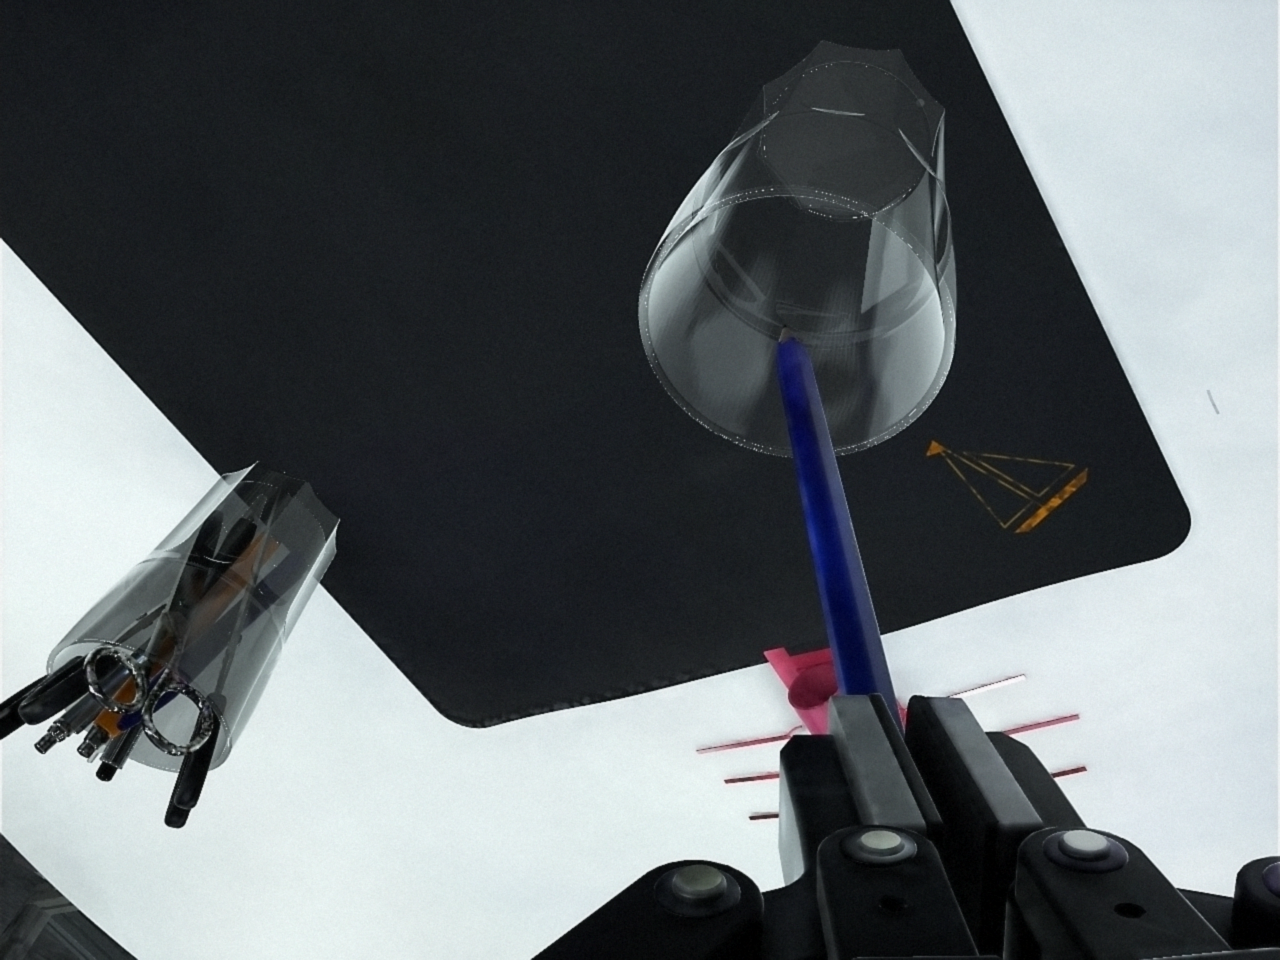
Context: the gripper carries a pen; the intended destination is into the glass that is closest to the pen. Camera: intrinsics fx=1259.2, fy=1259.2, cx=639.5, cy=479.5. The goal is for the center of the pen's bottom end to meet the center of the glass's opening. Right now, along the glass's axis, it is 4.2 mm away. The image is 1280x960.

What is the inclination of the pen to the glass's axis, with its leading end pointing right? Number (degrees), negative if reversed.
-11
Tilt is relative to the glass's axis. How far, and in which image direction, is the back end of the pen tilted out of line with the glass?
11° to the right
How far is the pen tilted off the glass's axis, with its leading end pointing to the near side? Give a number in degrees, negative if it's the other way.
-12
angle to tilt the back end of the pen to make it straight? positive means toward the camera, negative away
-12°
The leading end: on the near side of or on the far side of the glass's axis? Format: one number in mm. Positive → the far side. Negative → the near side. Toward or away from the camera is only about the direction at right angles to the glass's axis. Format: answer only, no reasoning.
-4.6
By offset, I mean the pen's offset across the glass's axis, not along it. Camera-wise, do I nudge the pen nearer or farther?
farther
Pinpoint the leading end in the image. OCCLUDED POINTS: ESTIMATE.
(784, 325)
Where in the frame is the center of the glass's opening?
(791, 333)
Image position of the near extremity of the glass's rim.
(829, 201)
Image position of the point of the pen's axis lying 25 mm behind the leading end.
(794, 368)
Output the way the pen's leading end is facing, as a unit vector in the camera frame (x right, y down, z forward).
[0.01, -0.50, 0.87]
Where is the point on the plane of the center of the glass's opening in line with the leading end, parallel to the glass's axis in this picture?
(787, 316)
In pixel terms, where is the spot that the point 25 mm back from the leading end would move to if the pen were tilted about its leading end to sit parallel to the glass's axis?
(767, 384)
